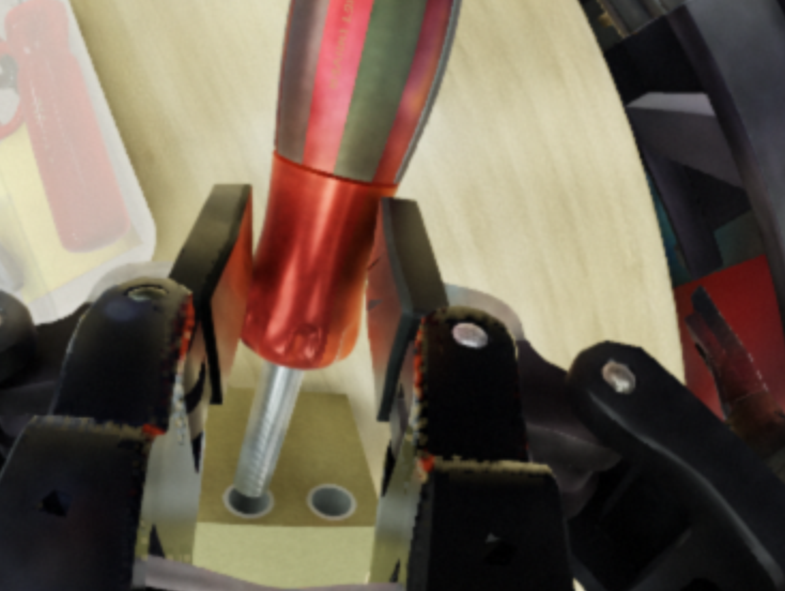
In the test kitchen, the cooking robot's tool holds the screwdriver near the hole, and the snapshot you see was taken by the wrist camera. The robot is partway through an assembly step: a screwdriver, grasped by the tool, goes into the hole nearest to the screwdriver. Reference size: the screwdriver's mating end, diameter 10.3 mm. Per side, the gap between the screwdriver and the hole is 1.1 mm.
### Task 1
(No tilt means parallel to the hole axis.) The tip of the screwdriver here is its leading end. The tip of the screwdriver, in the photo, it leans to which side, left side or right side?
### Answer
left

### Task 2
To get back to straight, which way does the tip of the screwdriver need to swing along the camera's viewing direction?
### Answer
Toward the camera

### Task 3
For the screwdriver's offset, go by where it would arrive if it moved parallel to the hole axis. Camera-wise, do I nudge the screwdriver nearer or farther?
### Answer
farther

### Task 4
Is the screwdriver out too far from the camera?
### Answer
No

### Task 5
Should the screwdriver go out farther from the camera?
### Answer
Yes
